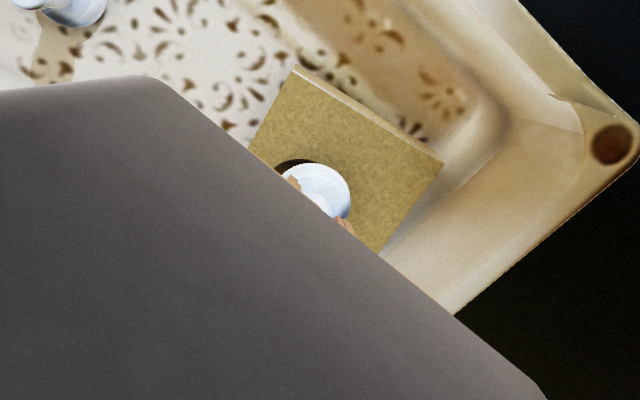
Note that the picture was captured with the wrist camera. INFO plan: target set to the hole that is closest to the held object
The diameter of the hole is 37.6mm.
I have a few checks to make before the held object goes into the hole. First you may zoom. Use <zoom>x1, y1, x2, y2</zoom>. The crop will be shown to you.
<zoom>230, 70, 440, 280</zoom>
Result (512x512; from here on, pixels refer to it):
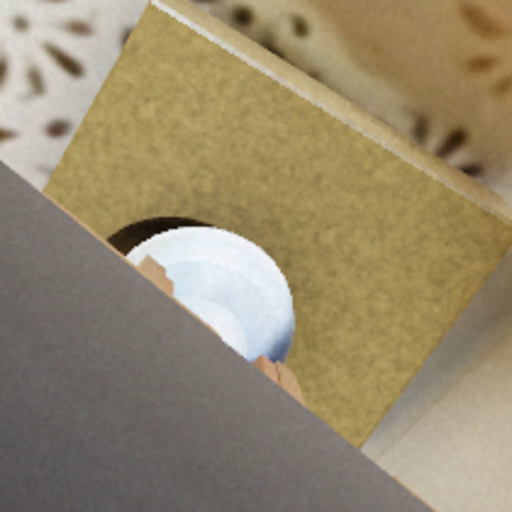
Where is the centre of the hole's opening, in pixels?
(172, 309)
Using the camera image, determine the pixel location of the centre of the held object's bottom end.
(198, 317)
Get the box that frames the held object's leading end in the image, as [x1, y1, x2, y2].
[104, 228, 292, 401]
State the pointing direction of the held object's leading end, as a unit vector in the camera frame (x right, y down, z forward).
[0.03, -0.39, 0.92]
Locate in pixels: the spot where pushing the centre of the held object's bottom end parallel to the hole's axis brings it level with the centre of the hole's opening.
(202, 280)
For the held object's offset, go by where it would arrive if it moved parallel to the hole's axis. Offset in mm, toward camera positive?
6.8 mm
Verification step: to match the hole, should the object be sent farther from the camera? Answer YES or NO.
YES
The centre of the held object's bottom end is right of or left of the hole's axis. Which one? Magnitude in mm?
right, 5.0 mm
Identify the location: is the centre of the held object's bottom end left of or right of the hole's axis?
right
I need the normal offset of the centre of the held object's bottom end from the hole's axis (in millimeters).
8.4 mm
